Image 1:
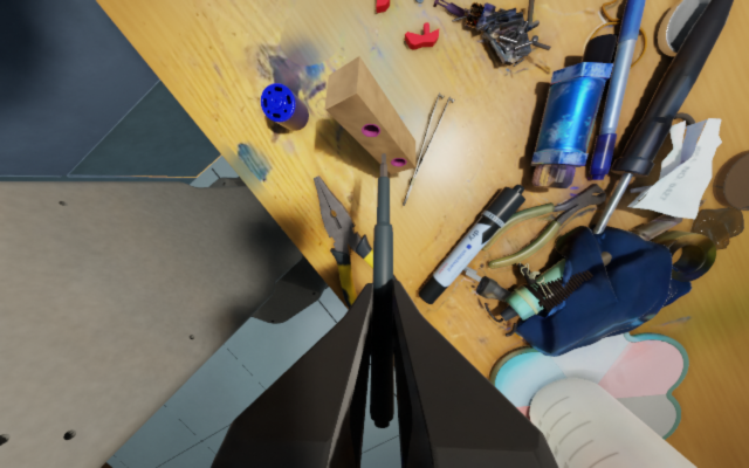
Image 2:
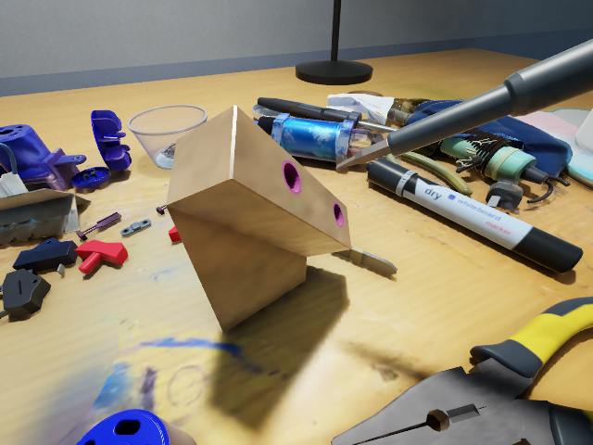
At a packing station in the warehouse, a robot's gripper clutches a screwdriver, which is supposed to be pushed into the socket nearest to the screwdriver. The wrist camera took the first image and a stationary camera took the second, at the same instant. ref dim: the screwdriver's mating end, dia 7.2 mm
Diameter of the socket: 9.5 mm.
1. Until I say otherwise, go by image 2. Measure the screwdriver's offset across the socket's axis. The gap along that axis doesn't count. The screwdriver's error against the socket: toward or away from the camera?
Away
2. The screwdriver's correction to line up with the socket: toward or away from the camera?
Toward
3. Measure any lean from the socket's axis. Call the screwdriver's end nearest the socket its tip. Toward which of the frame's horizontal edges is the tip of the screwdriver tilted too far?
Toward the bottom edge
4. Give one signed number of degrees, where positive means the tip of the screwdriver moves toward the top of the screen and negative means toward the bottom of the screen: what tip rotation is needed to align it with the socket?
2
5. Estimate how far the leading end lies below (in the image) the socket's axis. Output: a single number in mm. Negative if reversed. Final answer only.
1.7
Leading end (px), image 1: x=383, y=153
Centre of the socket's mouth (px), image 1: x=371, y=130
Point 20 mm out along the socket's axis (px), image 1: x=369, y=159
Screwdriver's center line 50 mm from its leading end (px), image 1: x=383, y=232
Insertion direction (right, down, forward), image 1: [0.04, -0.96, 0.27]
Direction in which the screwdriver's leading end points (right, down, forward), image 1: [0.02, -0.95, 0.31]
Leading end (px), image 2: x=336, y=167
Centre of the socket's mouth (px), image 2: x=292, y=177
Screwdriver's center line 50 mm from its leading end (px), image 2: x=530, y=90
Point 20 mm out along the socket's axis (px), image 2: x=352, y=155
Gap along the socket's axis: 11.7 mm
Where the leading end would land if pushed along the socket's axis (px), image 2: x=305, y=178
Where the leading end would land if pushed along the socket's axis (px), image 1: x=384, y=137
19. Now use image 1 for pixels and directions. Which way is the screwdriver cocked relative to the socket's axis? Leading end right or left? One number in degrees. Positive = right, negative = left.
-1
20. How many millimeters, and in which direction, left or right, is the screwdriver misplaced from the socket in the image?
8.4 mm, right
